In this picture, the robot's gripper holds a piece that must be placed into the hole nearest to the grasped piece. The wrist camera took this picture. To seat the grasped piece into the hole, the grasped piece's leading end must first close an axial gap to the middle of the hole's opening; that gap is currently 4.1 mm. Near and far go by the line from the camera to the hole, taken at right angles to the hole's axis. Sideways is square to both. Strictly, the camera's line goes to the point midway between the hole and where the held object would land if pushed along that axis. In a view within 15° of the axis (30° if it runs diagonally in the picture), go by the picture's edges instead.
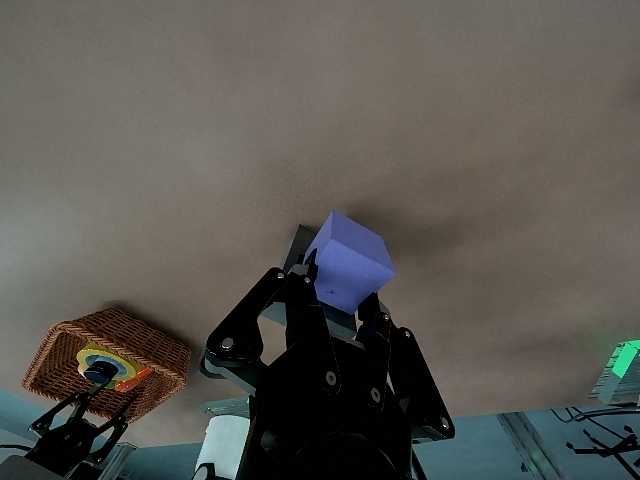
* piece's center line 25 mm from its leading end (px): (339, 265)
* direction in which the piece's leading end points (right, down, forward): [-0.49, 0.73, 0.48]
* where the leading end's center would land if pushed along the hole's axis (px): (324, 283)

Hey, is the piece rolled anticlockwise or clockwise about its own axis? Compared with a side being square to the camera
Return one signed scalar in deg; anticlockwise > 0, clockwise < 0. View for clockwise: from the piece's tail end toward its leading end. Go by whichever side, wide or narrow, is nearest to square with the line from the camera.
+23

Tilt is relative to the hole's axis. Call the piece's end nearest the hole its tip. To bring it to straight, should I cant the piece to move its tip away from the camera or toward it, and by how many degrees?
Tip toward the camera, 5°
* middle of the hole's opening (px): (320, 281)

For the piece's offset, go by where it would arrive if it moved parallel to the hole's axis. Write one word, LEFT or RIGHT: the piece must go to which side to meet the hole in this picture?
LEFT

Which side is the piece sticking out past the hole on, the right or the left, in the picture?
right
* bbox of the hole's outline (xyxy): [289, 253, 346, 316]
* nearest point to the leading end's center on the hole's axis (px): (322, 279)
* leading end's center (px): (326, 281)
